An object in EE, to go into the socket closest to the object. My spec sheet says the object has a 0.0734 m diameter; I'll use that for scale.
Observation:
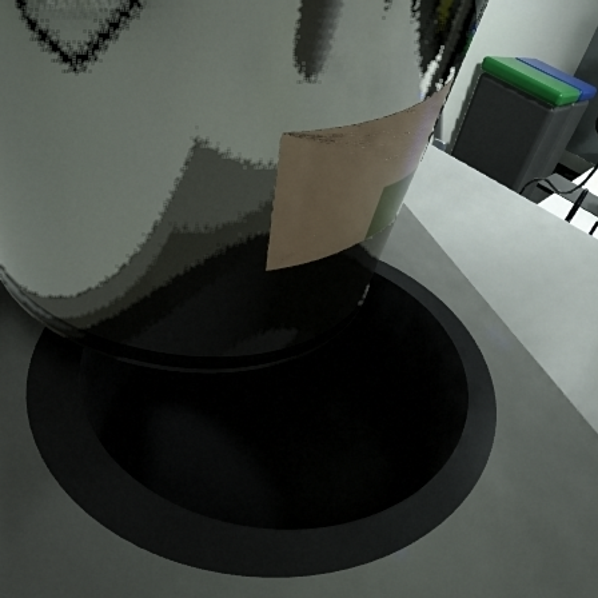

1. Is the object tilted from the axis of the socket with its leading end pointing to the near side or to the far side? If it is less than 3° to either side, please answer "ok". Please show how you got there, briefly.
If it were straight, the object would be seen about 56° from end-on
It's seen about 50° from end-on
Its upper end leans 56 - 50 = 6° to the near side, so its leading end points to the far side
=> far side
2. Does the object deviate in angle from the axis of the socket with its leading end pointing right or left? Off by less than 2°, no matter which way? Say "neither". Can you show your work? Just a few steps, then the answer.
Leading end at (211, 239)
30 mm back along its center line: (223, 113)
If it were straight, that would be at (216, 105)
The difference has a component of 8.8 px right
At about 6.08 px/mm, that's 8.8 / 6.08 = 1.4 mm
Its upper end leans asin(1.4 / 30) = 3° that way, so its leading end points left
=> left
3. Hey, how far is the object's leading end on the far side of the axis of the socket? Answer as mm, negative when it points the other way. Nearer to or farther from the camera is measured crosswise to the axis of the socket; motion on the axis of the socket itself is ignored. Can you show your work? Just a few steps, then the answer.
Leading end at (211, 239), socket at (301, 350)
Gap along the axis ≈ 6.6 mm
Pushed straight in, it lands at (210, 262)
Its miss has a component of 76.2 px to the far side
Scale that way ≈ 2.95 px/mm
Offset = 76.2 / 2.95 = 25.8 mm
=> 25.8
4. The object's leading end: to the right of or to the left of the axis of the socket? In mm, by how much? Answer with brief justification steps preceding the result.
Leading end at (211, 239), socket at (301, 350)
Gap along the axis ≈ 6.6 mm
Pushed straight in, it lands at (210, 262)
Its miss has a component of 101.2 px left
Scale that way ≈ 4.81 px/mm
Offset = 101.2 / 4.81 = 21.0 mm
=> left, 21.0 mm
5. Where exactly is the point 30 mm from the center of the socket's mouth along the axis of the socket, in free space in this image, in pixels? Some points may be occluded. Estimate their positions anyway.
(328, 230)
